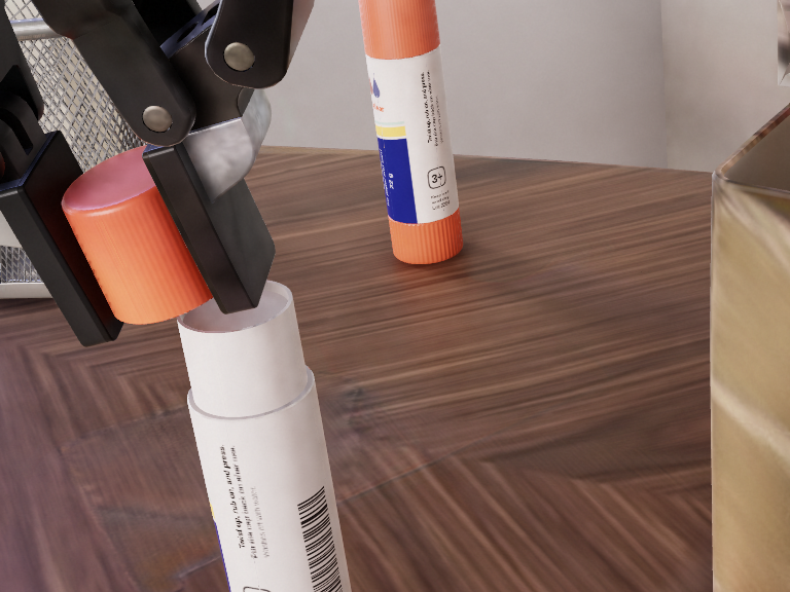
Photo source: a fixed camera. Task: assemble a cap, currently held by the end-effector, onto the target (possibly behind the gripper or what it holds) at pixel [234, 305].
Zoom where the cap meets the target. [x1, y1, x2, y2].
[0, 20, 420, 440]
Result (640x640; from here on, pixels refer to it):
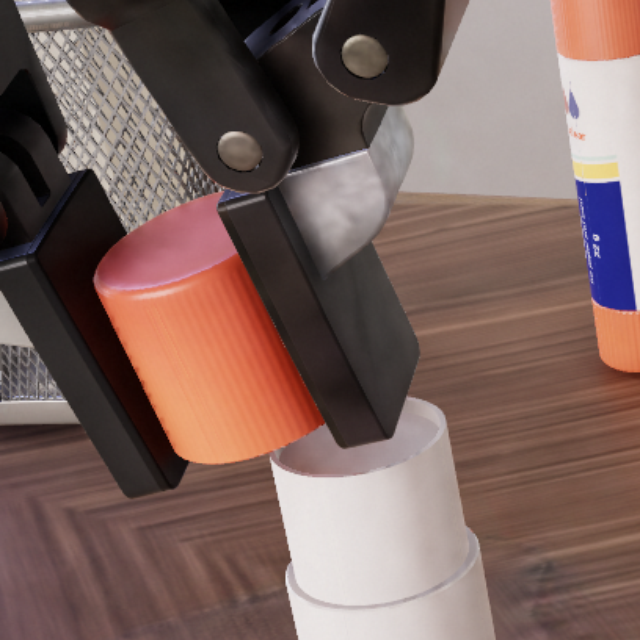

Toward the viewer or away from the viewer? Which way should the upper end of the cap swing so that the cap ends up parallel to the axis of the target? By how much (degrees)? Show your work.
If it were straight, the cap would be seen about 66° from end-on
It's seen about 65° from end-on
Its upper end leans 66 - 65 = 1° toward the viewer, so its lower end points away from the viewer
So: away, 1°

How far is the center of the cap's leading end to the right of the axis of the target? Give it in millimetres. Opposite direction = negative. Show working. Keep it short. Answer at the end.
Lower end at (268, 404), target at (357, 435)
Gap along the axis ≈ 7.5 mm
Pushed straight on, it lands at (279, 455)
Its miss has a component of 80.4 px to the left
Scale that way ≈ 7.64 px/mm
Offset = 80.4 / 7.64 = 10.5 mm
So: -10.5

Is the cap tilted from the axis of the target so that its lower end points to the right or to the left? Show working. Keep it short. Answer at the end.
Lower end at (268, 404)
20 mm back along its center line: (207, 273)
If it were straight, that would be at (238, 263)
The difference has a component of 32.3 px to the left
At about 8.06 px/mm, that's 32.3 / 8.06 = 4.0 mm
Its upper end leans asin(4.0 / 20) = 12° that way, so its lower end points to the right
So: right
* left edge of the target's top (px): (268, 453)
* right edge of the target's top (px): (446, 417)
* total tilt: 12°
